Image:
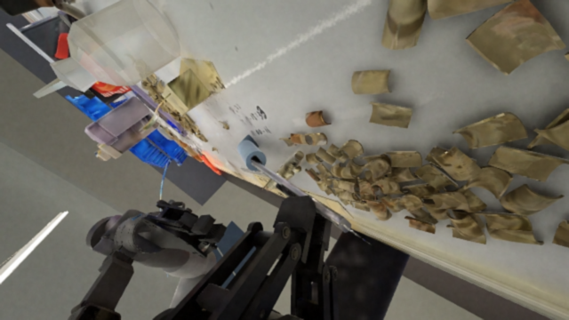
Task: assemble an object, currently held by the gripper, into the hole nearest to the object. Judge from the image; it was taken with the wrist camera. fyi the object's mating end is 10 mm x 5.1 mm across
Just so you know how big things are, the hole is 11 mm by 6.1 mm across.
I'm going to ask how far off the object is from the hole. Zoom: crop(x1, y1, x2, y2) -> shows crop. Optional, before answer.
crop(200, 120, 300, 220)
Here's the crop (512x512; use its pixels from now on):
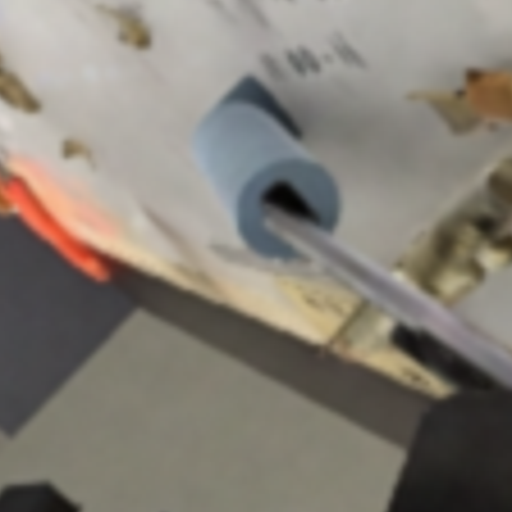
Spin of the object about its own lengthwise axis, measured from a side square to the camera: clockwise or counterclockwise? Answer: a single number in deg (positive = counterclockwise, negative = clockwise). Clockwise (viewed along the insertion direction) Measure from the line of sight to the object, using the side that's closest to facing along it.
-5
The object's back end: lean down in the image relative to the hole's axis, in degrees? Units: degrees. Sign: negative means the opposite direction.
-2
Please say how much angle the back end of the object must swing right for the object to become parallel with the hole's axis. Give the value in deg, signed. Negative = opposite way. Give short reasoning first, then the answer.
Leading end at (285, 225)
50 mm back along its center line: (421, 317)
If it were straight, that would be at (372, 341)
The difference has a component of 50.5 px right
At about 6.84 px/mm, that's 50.5 / 6.84 = 7.4 mm
Its back end leans asin(7.4 / 50) = 9° that way, so its leading end points left
Final answer: -9
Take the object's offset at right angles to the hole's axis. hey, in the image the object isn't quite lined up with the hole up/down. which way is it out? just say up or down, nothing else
down
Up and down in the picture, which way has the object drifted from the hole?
Down
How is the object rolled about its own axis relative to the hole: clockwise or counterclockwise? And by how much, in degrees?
Counterclockwise, 8 degrees
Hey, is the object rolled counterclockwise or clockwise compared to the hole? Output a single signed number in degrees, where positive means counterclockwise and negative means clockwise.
+8
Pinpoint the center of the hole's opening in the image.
(289, 211)
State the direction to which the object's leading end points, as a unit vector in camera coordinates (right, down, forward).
[-0.51, -0.24, 0.83]
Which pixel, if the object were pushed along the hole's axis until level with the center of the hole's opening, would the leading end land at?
(281, 220)
